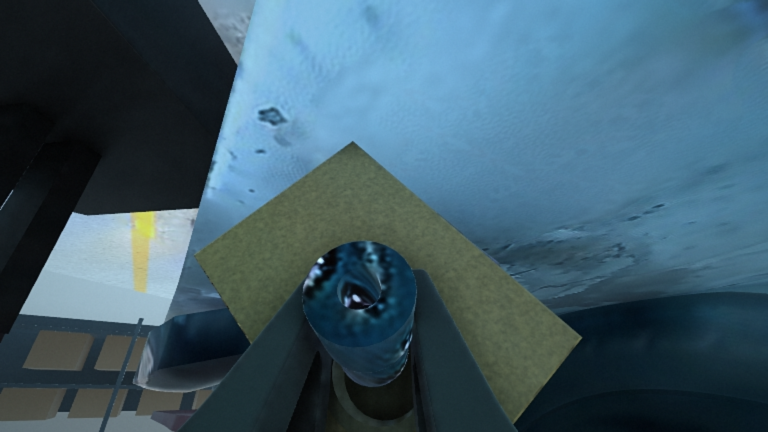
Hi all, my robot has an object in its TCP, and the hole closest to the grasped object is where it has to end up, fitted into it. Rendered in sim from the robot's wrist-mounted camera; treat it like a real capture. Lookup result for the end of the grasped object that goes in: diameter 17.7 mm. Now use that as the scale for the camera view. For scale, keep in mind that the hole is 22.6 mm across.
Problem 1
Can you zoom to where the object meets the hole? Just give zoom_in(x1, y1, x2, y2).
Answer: zoom_in(220, 202, 450, 432)
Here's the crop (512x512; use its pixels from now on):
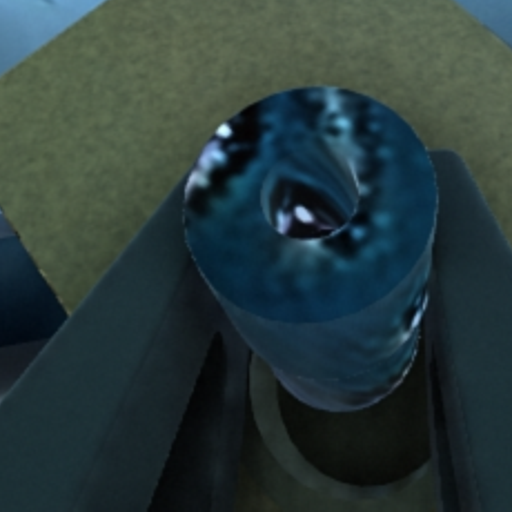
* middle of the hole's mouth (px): (356, 371)
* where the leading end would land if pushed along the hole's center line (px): (343, 328)
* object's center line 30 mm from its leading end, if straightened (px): (302, 277)

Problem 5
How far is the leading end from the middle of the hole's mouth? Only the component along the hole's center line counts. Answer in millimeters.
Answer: Can't tell exactly when looking along the axis: probably 0 to 6 mm. A side view would help.
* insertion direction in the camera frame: [0.06, 0.47, 0.88]

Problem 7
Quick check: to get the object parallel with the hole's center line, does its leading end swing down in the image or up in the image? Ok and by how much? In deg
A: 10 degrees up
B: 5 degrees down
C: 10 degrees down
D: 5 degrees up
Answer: A

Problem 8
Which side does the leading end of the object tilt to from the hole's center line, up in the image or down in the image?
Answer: down

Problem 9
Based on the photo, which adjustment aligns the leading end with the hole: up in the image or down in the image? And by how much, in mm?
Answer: down, 4.2 mm

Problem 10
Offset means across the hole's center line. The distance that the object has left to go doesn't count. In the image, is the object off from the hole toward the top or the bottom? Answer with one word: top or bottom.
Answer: top
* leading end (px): (342, 327)
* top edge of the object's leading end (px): (344, 251)
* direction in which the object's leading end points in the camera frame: [0.05, 0.62, 0.79]
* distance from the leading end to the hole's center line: 4.5 mm
